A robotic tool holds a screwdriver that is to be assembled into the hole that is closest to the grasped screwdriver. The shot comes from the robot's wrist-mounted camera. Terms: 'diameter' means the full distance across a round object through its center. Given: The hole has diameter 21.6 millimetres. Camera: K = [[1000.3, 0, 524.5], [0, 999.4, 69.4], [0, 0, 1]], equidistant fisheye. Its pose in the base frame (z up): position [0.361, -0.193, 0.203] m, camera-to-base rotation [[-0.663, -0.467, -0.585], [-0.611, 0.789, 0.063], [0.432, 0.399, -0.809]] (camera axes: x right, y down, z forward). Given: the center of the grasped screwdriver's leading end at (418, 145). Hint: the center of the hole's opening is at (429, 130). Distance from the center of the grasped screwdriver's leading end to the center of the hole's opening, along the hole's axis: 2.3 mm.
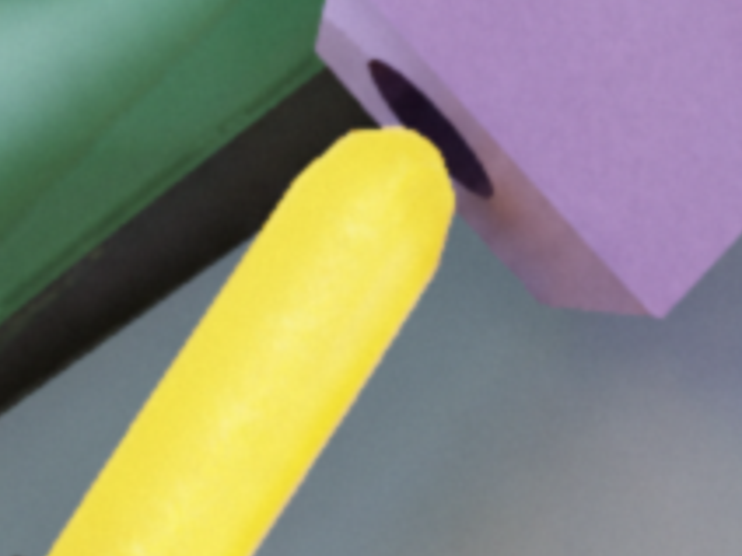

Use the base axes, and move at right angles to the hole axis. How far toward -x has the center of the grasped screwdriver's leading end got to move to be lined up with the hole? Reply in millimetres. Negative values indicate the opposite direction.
-0.3
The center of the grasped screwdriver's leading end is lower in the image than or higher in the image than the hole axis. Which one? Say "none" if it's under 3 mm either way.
none
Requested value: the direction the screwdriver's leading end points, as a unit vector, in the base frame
[-0.25, -0.86, -0.45]
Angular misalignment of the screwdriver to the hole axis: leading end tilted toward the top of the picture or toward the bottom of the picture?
Up
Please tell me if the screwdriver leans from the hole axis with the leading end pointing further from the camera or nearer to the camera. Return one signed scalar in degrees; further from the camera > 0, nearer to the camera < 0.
9.8
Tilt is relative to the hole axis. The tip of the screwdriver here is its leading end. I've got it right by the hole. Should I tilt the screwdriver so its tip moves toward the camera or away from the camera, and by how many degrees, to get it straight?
Tip toward the camera, 9.8°
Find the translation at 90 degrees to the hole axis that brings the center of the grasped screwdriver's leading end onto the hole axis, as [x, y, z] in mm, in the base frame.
[0.3, -0.1, -0.3]
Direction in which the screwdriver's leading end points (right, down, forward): [0.49, -0.74, 0.46]
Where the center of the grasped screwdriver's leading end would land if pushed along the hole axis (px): (432, 133)
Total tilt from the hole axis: 16.0°
